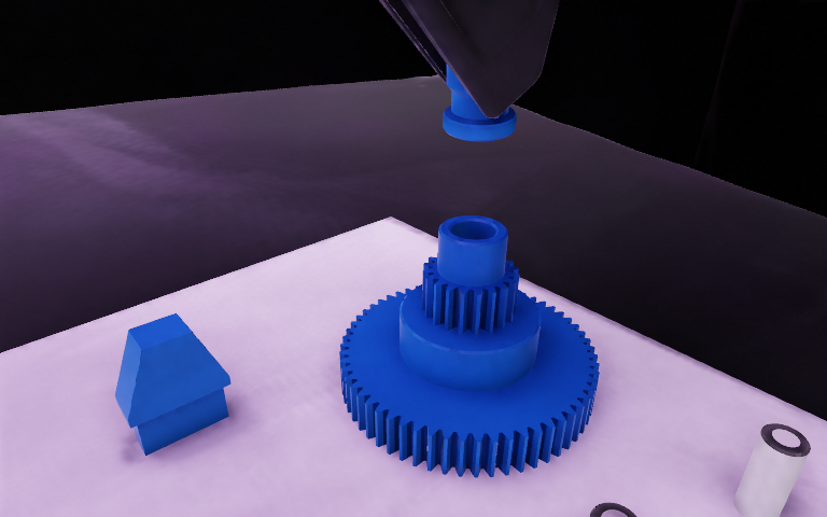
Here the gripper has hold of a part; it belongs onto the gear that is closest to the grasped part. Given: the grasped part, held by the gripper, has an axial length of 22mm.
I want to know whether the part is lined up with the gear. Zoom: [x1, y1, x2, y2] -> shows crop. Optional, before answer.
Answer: [330, 50, 520, 240]
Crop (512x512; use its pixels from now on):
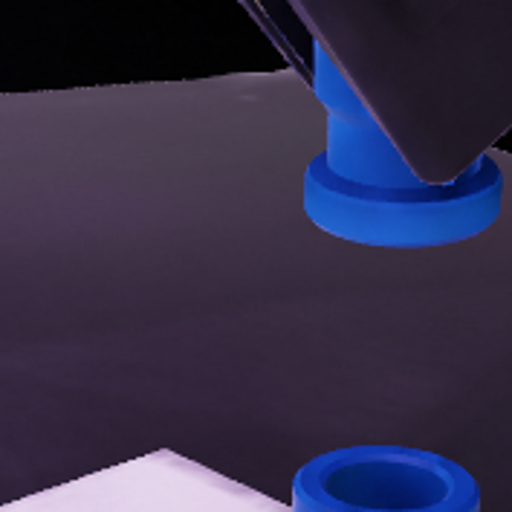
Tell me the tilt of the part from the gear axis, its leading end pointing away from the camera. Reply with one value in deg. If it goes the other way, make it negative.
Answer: 6.2
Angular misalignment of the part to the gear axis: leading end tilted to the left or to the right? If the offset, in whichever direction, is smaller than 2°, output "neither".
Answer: neither
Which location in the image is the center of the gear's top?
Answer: (386, 480)
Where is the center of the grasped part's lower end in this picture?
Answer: (401, 211)
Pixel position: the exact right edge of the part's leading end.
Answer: (499, 214)
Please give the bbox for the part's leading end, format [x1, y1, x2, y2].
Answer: [304, 177, 499, 249]
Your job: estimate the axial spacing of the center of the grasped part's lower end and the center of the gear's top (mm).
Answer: 22.2 mm
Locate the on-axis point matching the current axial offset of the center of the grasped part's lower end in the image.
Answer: (403, 211)
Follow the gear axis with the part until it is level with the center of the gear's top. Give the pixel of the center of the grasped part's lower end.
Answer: (384, 480)
